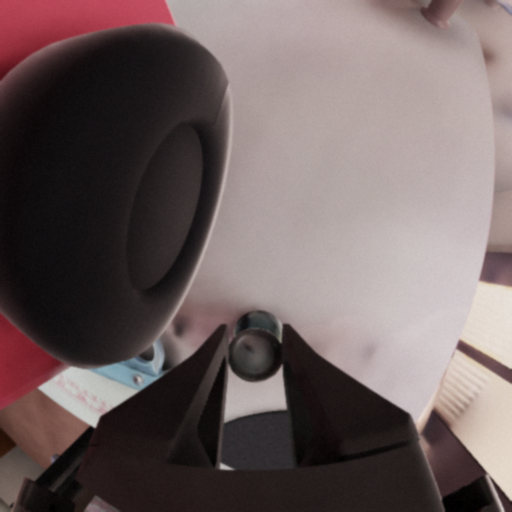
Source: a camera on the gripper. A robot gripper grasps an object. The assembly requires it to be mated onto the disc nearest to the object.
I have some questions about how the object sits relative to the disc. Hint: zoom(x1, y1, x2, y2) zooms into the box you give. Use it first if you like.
zoom(210, 300, 320, 410)
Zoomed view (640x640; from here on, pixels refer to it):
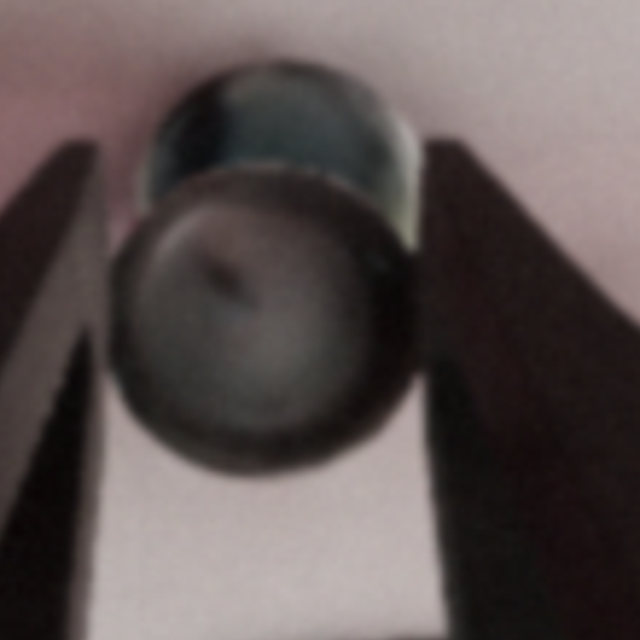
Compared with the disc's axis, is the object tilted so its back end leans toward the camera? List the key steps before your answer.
Leading end at [263, 323]
10 mm back along its center line: [262, 295]
If it were straight, that would be at [255, 378]
The difference has a component of 70.8 px toward the camera
At about 11.41 px/mm, that's 70.8 / 11.41 = 6.2 mm
Its back end leans asin(6.2 / 10) = 38° that way, so its leading end points away from the camera
So: yes
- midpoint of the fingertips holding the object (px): [262, 198]
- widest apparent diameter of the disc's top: 289 px
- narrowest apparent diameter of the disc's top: 263 px
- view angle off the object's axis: 13°
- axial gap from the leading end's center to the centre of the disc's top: 28.8 mm
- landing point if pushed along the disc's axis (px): [282, 202]
